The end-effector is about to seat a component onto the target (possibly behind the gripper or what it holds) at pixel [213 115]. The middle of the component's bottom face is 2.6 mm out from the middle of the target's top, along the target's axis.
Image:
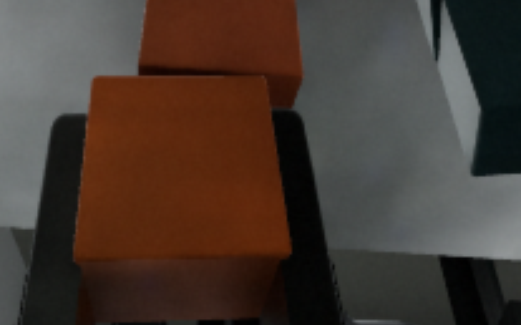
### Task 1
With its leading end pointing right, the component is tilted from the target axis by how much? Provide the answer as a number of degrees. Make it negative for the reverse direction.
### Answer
-5
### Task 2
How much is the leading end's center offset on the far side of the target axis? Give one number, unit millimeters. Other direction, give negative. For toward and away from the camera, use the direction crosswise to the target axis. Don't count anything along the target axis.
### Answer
-2.4
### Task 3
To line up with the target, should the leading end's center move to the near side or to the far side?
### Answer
Far side
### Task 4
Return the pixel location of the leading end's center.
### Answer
(176, 120)
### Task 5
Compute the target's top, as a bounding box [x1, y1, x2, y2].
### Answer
[135, 65, 306, 156]
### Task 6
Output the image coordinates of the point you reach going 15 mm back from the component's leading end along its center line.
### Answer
(179, 212)
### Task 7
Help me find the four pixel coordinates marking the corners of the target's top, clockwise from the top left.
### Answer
(135, 65), (306, 77), (277, 156), (136, 147)
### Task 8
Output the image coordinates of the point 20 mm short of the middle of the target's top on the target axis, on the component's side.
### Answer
(211, 239)
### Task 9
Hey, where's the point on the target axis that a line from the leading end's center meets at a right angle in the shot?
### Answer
(213, 129)
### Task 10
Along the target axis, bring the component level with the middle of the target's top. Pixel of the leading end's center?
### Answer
(177, 106)
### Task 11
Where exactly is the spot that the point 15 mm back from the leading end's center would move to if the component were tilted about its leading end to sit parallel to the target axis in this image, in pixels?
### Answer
(170, 213)
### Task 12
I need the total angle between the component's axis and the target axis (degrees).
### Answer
5
